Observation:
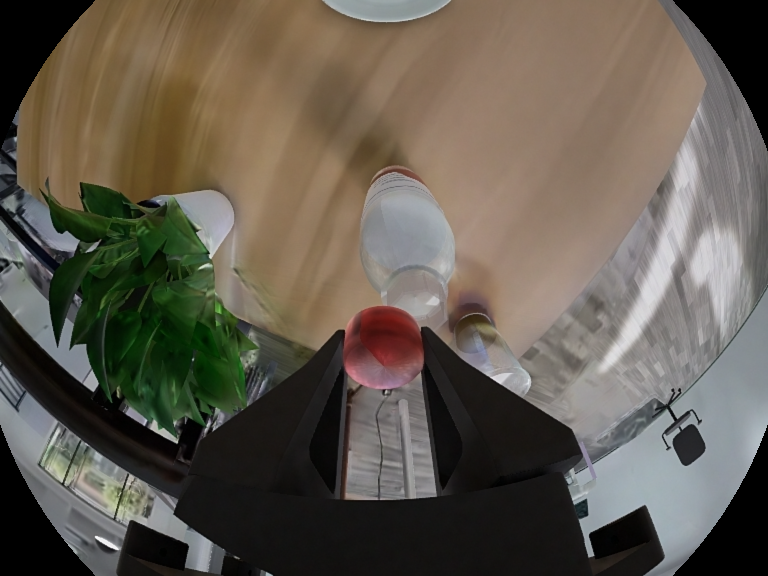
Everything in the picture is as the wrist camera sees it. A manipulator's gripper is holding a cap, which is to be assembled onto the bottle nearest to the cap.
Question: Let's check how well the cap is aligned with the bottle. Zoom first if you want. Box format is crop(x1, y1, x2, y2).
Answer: crop(260, 190, 490, 420)
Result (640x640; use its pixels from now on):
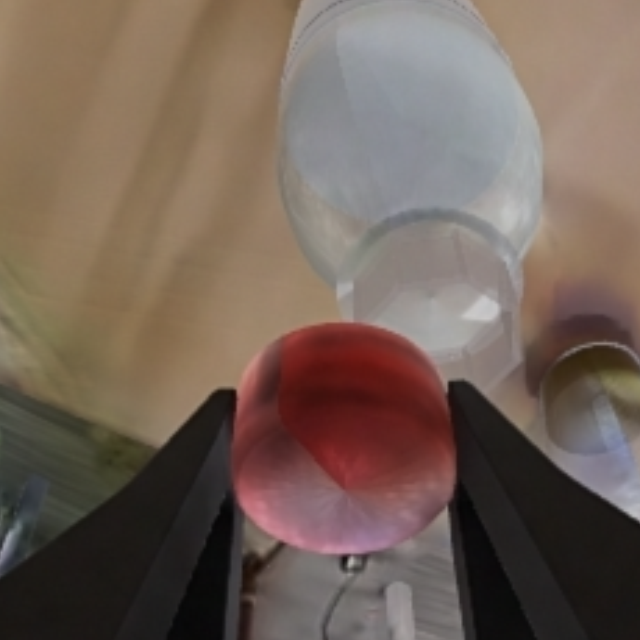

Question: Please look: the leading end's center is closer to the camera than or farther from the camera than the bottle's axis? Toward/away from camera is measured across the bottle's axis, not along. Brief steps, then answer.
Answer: Leading end at [342, 407], bottle at [439, 347]
Gap along the axis ≈ 5.3 mm
Pushed straight on, it lands at [342, 384]
Its miss has a component of 28.4 px farther from the camera
Scale that way ≈ 4.89 px/mm
Offset = 28.4 / 4.89 = 5.8 mm
=> Farther

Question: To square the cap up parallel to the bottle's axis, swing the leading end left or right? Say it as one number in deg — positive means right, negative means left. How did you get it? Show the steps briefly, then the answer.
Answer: Leading end at [342, 407]
10 mm back along its center line: [344, 454]
If it were straight, that would be at [343, 454]
The difference has a component of 1.5 px right
At about 6.96 px/mm, that's 1.5 / 6.96 = 0.2 mm
Its tail end leans asin(0.2 / 10) = 1° that way, so its leading end points left
=> 1

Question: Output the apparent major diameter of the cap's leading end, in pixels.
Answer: 209 px

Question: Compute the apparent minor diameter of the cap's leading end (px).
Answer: 154 px

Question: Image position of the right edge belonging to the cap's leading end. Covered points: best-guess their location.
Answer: [448, 396]

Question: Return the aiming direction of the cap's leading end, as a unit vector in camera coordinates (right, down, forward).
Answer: [-0.03, -0.54, 0.84]

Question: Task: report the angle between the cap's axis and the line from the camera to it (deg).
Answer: 43°

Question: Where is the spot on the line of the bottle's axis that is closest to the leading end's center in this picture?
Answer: [443, 369]
